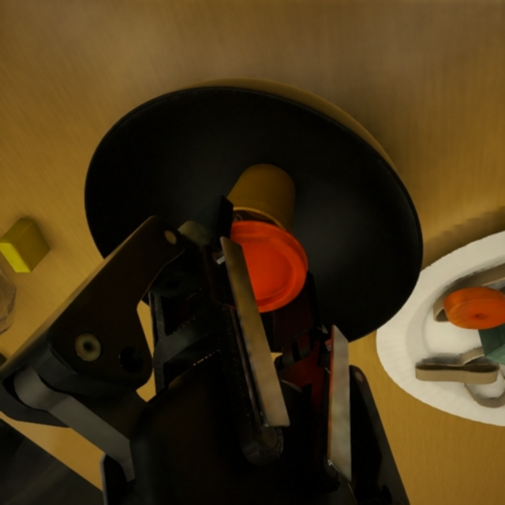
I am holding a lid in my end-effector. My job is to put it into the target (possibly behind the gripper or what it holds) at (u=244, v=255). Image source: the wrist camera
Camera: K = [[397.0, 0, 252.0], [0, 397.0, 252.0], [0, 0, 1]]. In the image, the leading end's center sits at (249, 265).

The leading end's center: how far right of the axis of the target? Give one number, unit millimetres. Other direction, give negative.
4.0
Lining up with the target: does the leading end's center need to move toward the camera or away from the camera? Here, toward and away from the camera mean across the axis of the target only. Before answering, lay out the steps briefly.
Leading end at (249, 265), target at (244, 255)
Gap along the axis ≈ 21.8 mm
Pushed straight in, it lands at (259, 234)
Its miss has a component of 24.1 px toward the camera
Scale that way ≈ 1.45 px/mm
Offset = 24.1 / 1.45 = 16.6 mm
=> Away
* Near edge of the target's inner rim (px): (291, 99)
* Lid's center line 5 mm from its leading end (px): (249, 273)
